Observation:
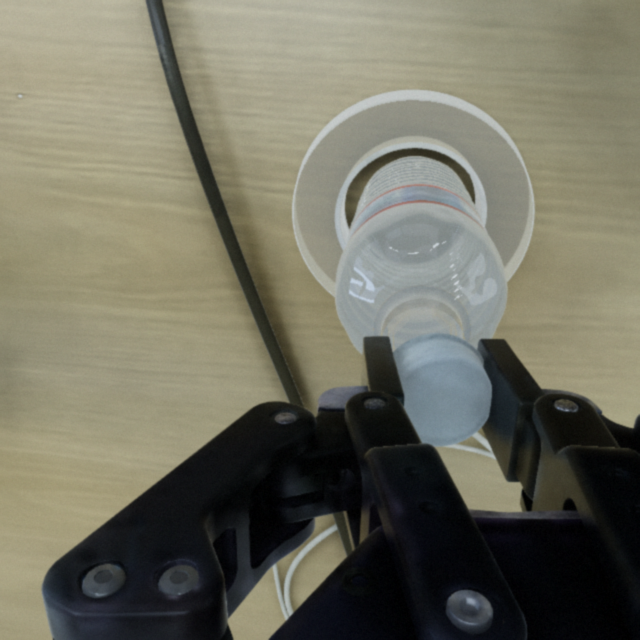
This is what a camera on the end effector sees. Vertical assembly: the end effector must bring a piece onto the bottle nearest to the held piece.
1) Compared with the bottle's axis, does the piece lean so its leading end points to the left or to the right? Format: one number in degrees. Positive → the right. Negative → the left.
-7

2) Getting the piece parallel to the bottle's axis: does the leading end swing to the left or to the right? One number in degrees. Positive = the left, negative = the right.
-7

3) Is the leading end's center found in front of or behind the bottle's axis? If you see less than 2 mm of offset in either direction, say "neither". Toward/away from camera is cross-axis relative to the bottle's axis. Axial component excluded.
neither

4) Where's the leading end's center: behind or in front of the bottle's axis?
behind

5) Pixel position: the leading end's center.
(433, 381)

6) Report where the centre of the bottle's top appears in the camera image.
(422, 346)

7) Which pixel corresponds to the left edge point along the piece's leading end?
(380, 388)

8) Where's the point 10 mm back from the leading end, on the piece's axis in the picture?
(440, 400)

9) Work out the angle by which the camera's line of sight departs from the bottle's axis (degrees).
25°

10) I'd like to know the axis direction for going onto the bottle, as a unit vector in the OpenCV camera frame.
[0.13, -0.38, 0.91]

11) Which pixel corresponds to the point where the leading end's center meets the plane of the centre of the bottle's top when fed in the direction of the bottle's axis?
(430, 349)
